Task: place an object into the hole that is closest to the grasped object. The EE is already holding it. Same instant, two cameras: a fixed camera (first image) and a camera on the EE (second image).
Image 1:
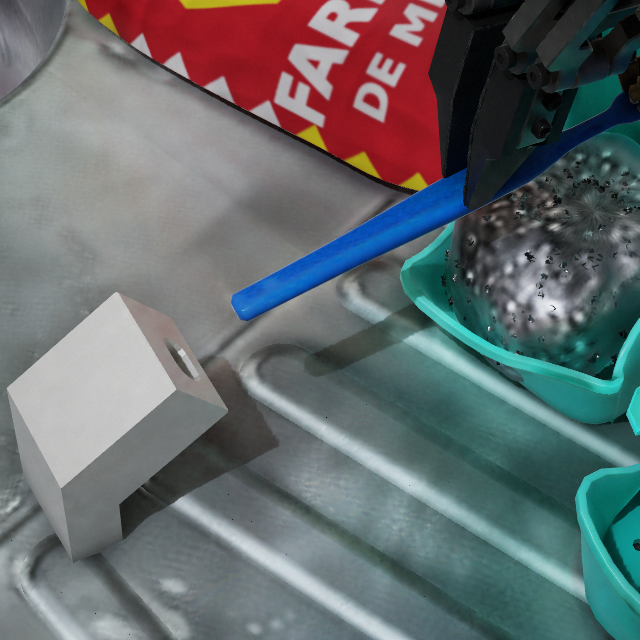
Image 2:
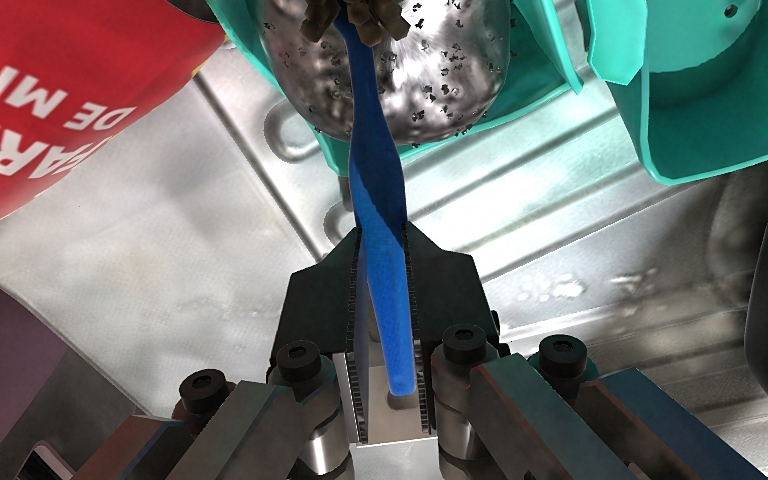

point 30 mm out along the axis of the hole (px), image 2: [403, 385]

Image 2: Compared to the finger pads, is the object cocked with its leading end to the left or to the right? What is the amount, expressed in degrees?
0.2° right
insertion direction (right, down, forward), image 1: [-0.75, 0.63, 0.20]

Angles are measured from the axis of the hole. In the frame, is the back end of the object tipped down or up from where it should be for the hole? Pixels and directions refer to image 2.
up
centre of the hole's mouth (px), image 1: [182, 359]
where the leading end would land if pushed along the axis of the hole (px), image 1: [180, 358]
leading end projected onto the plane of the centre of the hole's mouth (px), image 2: [403, 395]

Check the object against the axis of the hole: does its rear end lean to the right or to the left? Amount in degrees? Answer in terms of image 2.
3.1° left

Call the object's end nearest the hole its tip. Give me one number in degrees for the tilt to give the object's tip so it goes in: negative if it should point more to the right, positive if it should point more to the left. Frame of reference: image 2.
+3.1°
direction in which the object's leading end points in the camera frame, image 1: [-0.86, 0.46, -0.20]
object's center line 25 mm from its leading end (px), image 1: [312, 269]
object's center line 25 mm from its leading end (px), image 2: [397, 348]
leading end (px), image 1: [235, 310]
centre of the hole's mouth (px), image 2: [404, 393]

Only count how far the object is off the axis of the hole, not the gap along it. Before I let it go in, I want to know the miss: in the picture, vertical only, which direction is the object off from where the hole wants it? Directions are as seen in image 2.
Down

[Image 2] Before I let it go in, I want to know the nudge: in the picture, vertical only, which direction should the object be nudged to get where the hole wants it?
Up
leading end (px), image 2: [403, 390]
